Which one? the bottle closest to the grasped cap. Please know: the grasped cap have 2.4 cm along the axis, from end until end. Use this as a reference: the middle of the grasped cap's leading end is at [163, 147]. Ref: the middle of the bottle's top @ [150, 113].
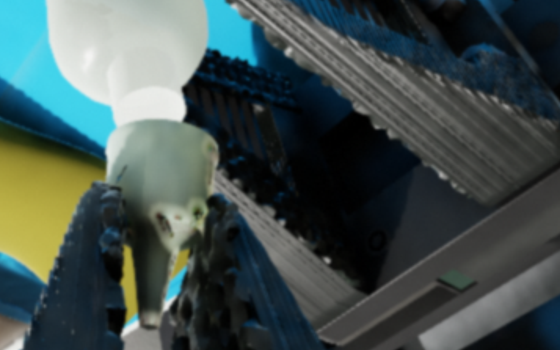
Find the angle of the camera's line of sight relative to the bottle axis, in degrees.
45

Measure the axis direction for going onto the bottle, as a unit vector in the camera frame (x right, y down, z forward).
[-0.16, -0.72, 0.68]

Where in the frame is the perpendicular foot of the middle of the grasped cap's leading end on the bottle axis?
[162, 174]

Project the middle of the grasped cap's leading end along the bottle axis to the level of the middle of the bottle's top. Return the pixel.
[150, 87]

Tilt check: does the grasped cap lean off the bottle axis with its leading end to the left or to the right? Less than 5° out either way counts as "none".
right

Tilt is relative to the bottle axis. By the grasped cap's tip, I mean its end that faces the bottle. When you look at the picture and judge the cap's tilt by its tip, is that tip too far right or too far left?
The tip is too far right.

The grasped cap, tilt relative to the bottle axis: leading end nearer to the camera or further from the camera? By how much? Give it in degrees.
13° nearer

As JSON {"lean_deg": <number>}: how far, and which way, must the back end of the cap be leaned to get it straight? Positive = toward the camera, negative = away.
{"lean_deg": 13}

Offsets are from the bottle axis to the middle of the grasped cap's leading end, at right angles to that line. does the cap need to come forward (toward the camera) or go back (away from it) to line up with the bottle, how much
back, 5 mm

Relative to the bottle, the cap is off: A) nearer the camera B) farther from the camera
A

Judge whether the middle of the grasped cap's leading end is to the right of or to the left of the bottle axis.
right

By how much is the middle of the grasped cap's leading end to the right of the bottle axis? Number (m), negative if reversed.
0.001
